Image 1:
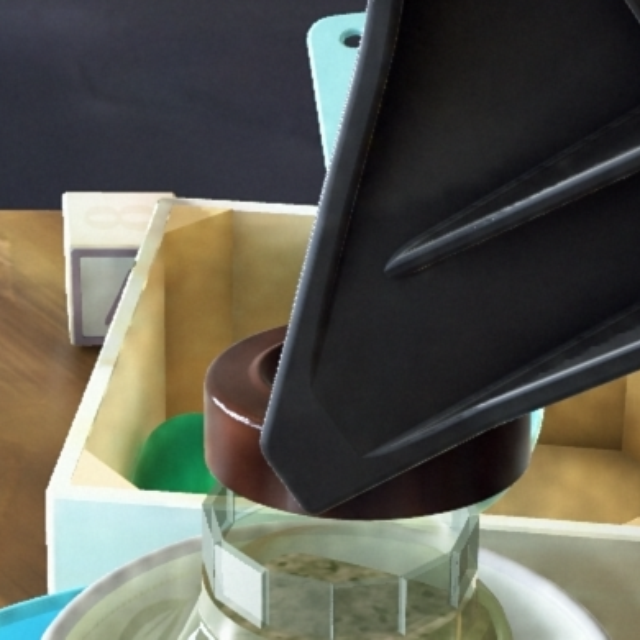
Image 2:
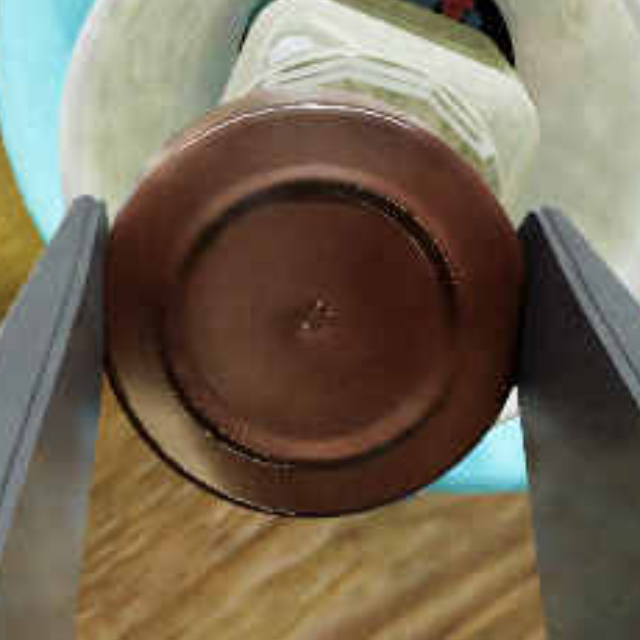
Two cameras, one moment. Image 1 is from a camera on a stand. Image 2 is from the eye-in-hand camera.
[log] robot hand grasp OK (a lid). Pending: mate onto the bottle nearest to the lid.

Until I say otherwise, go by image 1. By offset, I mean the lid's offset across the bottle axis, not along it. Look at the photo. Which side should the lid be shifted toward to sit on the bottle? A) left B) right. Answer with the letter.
A
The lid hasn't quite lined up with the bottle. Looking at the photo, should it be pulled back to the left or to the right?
It should be pulled back to the left.
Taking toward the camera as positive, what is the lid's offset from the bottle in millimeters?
3.7 mm
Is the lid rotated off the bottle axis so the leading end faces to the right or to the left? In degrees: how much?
1.3° right
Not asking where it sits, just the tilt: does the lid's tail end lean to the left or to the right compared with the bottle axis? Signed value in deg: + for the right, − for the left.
-1.3
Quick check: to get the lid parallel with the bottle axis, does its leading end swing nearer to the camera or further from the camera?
further
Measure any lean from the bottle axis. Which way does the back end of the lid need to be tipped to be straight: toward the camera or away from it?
The back end needs to be tipped toward the camera.
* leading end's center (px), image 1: [367, 452]
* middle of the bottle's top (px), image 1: [340, 509]
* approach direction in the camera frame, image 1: [0.02, 0.88, 0.47]
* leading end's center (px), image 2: [304, 289]
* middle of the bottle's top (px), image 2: [343, 231]
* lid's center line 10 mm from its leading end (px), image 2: [310, 316]
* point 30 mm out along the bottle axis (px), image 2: [328, 310]
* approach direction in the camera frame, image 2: [0.15, -0.27, 0.95]
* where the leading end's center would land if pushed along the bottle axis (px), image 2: [311, 260]
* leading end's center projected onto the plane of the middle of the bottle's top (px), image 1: [365, 524]
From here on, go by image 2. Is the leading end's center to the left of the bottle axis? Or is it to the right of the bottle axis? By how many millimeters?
2.9 mm left
